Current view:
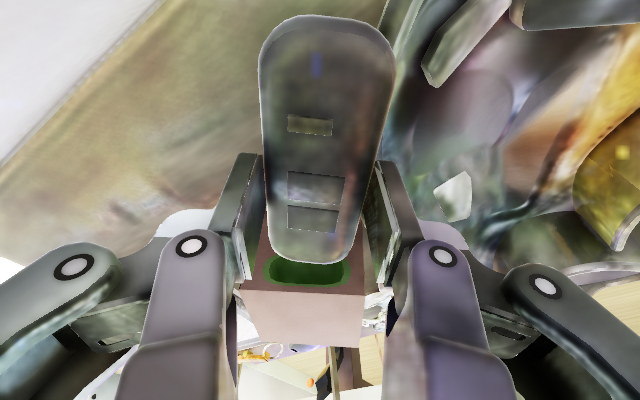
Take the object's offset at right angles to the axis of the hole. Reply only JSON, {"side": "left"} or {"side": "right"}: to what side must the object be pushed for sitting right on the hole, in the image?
{"side": "left"}
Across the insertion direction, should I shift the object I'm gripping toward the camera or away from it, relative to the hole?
I should shift it away from the camera.
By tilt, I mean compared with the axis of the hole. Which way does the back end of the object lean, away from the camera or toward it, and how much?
Toward the camera, 2.3 degrees.
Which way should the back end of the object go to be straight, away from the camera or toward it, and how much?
Away from the camera, 2.3 degrees.
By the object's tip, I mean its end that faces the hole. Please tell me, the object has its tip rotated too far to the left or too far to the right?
Too far to the left.
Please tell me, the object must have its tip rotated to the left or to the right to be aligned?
To the right.
